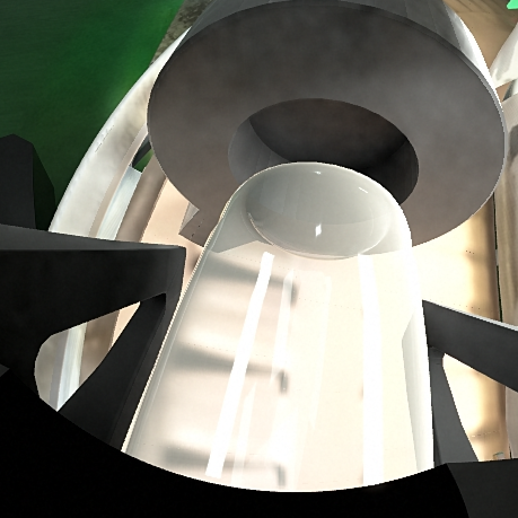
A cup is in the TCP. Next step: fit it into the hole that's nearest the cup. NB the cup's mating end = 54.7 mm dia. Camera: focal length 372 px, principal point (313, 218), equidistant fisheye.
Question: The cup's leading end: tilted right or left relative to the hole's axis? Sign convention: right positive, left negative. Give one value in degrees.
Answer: 1
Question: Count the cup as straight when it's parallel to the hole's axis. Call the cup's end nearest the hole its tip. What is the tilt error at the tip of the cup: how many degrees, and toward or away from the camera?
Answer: 5° away from the camera
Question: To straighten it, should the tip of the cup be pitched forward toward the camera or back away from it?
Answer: The tip should be pitched forward toward the camera.
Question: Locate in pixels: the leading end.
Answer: (317, 218)
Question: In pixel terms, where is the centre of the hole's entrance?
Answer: (321, 173)
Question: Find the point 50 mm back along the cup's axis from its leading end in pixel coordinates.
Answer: (290, 402)
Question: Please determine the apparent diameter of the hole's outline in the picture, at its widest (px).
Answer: 191 px
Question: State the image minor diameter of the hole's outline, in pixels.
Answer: 124 px
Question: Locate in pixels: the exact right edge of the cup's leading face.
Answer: (398, 230)
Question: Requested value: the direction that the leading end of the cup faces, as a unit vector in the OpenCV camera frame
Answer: [0.12, -0.79, 0.60]
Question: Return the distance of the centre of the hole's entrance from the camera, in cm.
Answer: 11.2 cm
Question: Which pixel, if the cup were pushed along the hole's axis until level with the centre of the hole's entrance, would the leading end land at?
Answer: (323, 174)
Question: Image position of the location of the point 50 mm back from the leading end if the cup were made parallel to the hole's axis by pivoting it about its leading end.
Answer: (293, 405)
